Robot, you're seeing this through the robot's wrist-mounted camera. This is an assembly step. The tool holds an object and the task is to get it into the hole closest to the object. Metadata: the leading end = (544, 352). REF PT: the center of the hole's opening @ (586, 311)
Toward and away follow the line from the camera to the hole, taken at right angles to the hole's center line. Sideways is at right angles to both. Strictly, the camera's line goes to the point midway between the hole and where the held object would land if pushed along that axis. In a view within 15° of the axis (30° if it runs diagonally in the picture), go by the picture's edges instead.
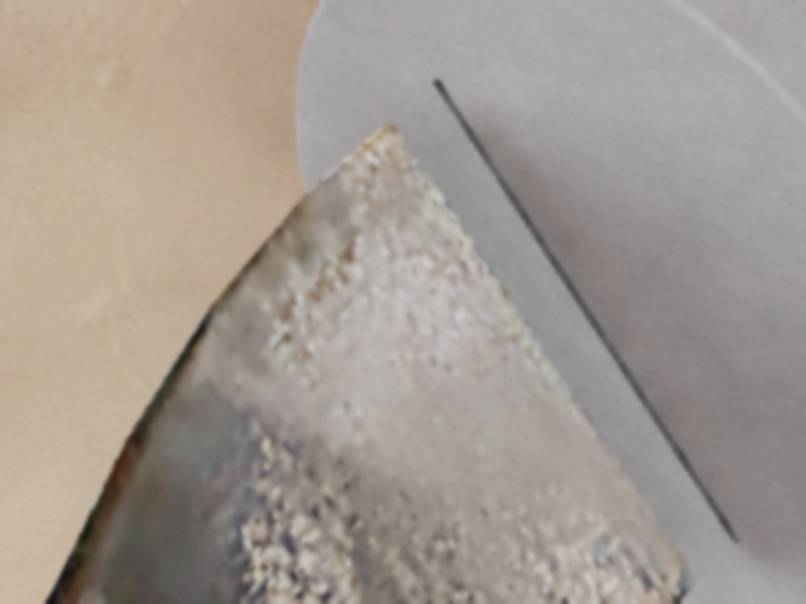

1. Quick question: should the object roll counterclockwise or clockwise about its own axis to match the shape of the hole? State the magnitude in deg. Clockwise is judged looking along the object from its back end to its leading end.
Counterclockwise, 0.2°
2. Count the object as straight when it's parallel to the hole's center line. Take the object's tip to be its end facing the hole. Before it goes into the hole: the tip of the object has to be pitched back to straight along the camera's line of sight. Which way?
Toward the lens
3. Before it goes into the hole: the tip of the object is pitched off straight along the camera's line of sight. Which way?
Away from the lens
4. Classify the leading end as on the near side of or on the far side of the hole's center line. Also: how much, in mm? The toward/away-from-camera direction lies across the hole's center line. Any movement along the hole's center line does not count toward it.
Far side, 2.5 mm
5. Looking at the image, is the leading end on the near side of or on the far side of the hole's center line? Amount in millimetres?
Far side, 2.5 mm
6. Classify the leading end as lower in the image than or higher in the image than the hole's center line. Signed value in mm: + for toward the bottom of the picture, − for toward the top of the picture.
0.5
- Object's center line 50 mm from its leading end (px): (344, 558)
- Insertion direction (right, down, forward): [0.60, -0.40, 0.69]
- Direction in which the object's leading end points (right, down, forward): [0.42, -0.30, 0.85]
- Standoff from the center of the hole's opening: 8.6 mm
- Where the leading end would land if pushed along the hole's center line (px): (581, 320)
